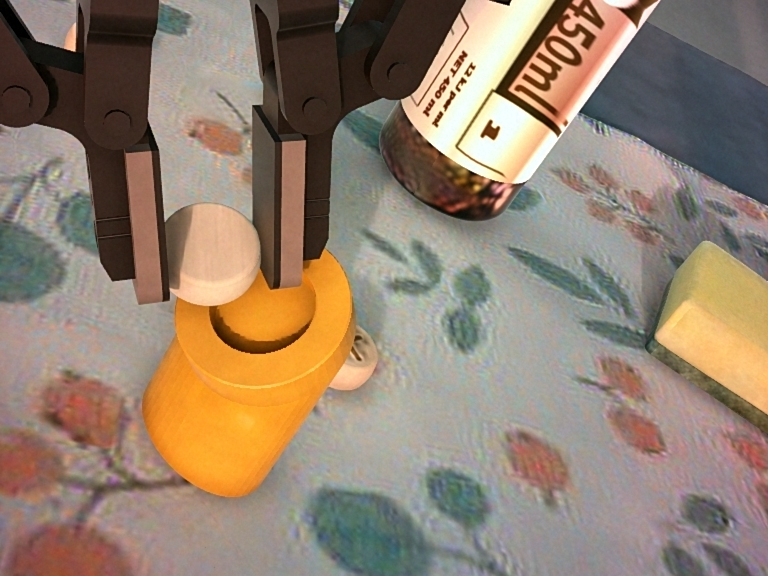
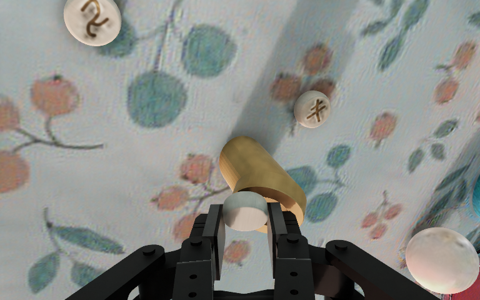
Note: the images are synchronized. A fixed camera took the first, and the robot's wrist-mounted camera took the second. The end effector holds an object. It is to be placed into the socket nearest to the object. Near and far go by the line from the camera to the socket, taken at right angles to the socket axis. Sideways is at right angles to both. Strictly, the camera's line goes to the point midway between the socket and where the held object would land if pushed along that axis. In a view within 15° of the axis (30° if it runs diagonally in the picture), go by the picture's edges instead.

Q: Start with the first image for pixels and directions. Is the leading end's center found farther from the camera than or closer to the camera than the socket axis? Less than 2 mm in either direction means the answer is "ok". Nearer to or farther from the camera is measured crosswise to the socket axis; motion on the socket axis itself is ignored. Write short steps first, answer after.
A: The first image: leading end at (207, 265), socket at (262, 305)
The second image: leading end at (245, 203), socket at (265, 211)
Let g be the gap along the axis, d the offset away from the first image's camera, and s the offset to the right in the first image
s ≈ -8.7 mm
In the first image it looks 13.3 mm out along the axis: 0.5 g + 0.86 d + 0.03 s = 13.3
In the second image it looks -1.1 mm out along the axis: 0.81 g - 0.57 d - 0.16 s = -1.1
Solving: g = 5.7 mm, d = 12.5 mm
Final answer: Farther
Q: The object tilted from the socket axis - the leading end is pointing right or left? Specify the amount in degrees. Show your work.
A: Leading end at (207, 265)
10 mm back along its center line: (210, 242)
If it were straight, that would be at (197, 242)
The difference has a component of 11.8 px right
At about 4.42 px/mm, that's 11.8 / 4.42 = 2.7 mm
Its rear end leans asin(2.7 / 10) = 16° that way, so its leading end points left
Final answer: Left, 16°
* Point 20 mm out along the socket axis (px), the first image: (247, 262)
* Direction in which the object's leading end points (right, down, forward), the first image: [-0.21, 0.51, 0.84]
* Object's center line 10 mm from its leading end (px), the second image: (245, 219)
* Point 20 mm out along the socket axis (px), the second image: (257, 242)
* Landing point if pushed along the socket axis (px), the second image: (247, 195)
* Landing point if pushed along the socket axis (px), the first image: (212, 276)
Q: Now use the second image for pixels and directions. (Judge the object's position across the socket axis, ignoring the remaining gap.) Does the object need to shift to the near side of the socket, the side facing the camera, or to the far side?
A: far
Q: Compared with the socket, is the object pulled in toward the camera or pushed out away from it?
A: Pulled in
